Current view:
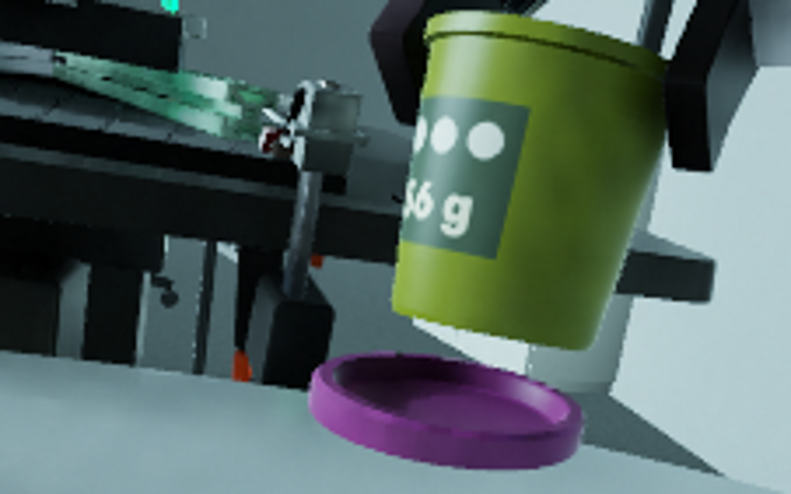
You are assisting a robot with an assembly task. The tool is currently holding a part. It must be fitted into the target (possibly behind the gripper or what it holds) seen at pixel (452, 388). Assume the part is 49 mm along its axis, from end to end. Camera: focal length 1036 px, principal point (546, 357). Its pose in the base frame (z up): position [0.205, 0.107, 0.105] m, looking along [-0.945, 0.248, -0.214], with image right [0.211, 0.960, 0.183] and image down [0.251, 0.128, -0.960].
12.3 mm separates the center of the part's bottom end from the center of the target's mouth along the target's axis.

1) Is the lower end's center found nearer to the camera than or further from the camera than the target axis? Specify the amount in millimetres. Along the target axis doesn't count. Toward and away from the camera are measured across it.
Can't tell exactly from this view: somewhere between 4 mm nearer and 7 mm further. A closer look or another angle would help.
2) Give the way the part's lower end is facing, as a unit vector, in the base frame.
[0.13, -0.05, -0.99]
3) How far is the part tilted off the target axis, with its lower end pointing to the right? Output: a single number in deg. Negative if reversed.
-2
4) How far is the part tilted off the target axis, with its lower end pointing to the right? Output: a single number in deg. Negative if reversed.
-2
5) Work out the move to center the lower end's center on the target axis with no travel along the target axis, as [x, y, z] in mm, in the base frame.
[-2.1, -4.9, 0.0]
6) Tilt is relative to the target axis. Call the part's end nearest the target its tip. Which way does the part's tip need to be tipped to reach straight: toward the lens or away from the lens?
Away from the lens, by 8°.
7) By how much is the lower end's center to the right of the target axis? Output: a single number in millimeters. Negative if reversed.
5
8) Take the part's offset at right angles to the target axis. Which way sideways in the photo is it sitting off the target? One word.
right
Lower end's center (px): (492, 329)
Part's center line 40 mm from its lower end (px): (537, 107)
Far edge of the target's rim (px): (458, 362)
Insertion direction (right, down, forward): [-0.18, 0.96, 0.21]
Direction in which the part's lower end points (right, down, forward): [-0.20, 0.98, 0.08]
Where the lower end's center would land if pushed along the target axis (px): (480, 395)
